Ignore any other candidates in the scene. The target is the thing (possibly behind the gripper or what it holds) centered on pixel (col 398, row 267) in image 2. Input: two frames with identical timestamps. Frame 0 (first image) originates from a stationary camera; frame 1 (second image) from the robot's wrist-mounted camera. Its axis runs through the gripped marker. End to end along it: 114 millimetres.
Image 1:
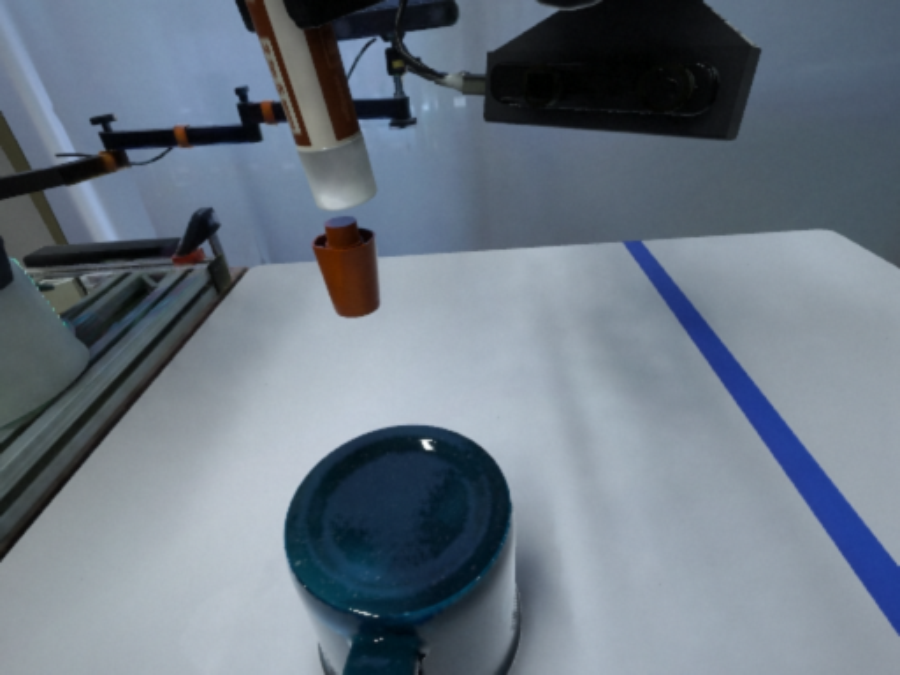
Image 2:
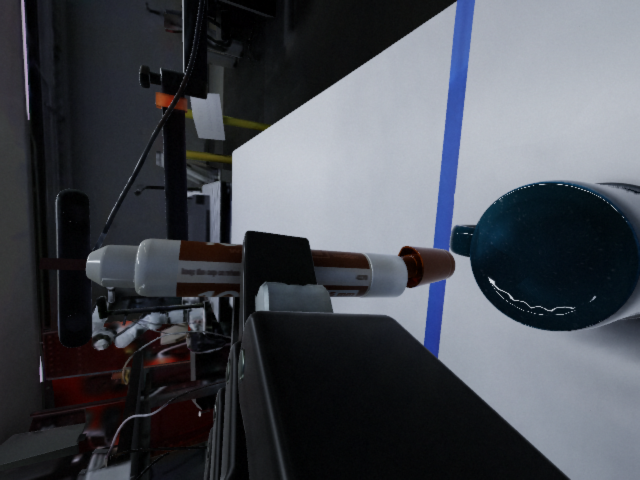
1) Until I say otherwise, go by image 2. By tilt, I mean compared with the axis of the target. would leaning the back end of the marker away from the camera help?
no

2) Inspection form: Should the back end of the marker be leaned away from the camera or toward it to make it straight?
The back end should be leaned 4° toward the camera.

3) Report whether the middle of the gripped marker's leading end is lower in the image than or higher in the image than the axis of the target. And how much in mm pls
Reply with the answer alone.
lower, 3.4 mm

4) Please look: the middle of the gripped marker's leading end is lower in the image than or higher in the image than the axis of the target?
lower

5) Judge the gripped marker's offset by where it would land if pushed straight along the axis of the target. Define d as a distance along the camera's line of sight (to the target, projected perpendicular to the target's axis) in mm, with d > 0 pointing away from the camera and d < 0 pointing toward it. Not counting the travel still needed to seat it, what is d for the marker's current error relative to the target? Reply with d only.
-2.8

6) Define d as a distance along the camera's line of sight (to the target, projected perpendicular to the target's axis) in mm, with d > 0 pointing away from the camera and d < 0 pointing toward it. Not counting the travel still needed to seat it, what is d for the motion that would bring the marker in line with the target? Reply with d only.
2.8

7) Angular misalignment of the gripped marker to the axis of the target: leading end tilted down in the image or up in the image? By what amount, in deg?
down, 6 deg
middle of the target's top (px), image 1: (340, 221)
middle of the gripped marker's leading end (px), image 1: (347, 197)
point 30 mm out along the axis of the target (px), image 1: (315, 107)
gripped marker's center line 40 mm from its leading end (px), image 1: (297, 36)
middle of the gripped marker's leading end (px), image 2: (393, 275)
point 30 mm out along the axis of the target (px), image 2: (340, 272)
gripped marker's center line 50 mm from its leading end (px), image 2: (277, 271)
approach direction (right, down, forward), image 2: [0.88, -0.01, 0.47]
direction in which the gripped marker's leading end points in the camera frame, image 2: [0.92, 0.08, 0.39]
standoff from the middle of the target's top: 5.7 mm
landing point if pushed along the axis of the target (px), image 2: (404, 275)
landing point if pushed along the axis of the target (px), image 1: (351, 216)

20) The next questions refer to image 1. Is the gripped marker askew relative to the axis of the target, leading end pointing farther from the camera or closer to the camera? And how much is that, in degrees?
farther, 4 deg

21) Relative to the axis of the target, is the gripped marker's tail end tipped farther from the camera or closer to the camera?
closer

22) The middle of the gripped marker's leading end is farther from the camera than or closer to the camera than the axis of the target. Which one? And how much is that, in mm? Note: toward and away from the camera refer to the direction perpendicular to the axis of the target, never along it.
farther, 2.8 mm
